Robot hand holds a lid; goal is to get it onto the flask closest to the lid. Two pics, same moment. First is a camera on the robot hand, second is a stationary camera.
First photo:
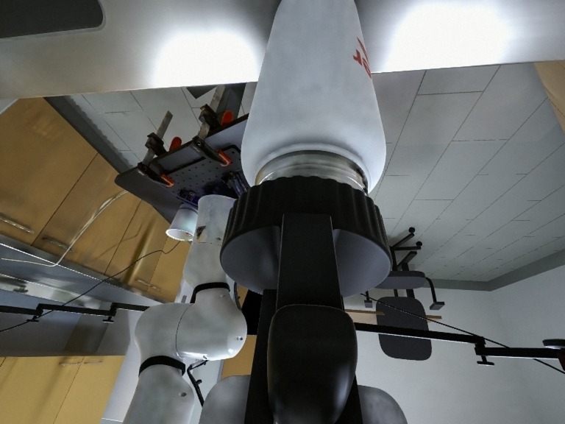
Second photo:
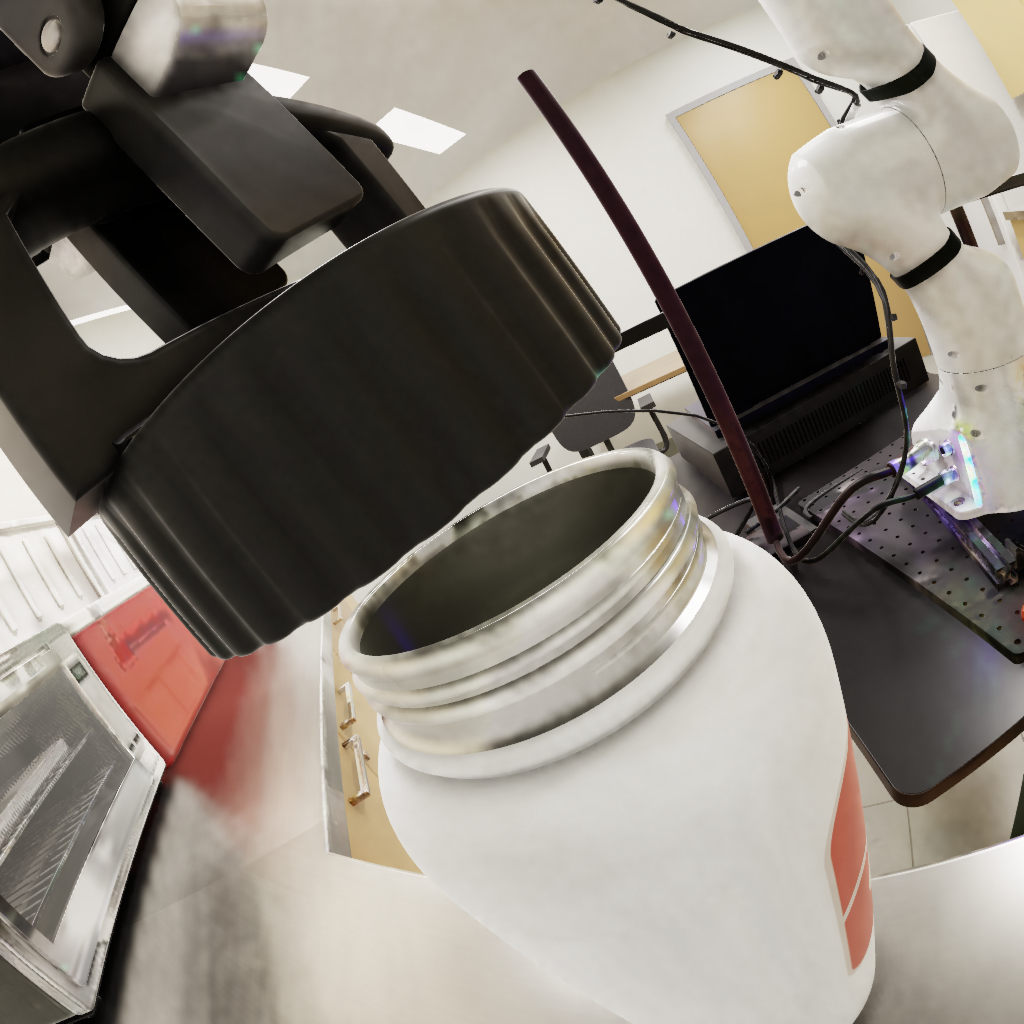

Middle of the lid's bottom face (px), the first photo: (302, 229)
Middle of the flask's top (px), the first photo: (308, 213)
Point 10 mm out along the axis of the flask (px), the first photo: (308, 229)
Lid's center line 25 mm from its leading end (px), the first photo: (301, 280)
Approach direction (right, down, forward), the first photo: [0.09, -0.85, 0.52]
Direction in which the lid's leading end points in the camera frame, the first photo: [0.09, -0.76, 0.64]
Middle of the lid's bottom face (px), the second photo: (403, 478)
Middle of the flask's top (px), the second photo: (493, 540)
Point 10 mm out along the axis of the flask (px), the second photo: (462, 488)
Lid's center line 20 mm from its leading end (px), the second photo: (314, 360)
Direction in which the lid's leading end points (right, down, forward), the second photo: [0.55, 0.76, 0.34]
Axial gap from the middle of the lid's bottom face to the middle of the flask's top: 17.3 mm
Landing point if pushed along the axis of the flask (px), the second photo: (467, 581)
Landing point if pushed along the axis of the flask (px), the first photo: (304, 199)

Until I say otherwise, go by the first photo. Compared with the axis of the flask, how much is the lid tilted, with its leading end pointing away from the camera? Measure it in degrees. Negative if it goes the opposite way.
8

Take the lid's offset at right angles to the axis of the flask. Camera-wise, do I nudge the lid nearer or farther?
farther

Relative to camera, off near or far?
Near

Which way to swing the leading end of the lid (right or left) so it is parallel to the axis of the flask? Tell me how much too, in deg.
1 degree right

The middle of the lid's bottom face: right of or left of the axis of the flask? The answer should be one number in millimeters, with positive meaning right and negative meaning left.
-2.7

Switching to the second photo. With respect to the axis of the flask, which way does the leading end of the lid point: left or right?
Right

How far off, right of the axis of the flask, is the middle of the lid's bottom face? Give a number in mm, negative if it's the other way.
-6.7

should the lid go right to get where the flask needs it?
yes
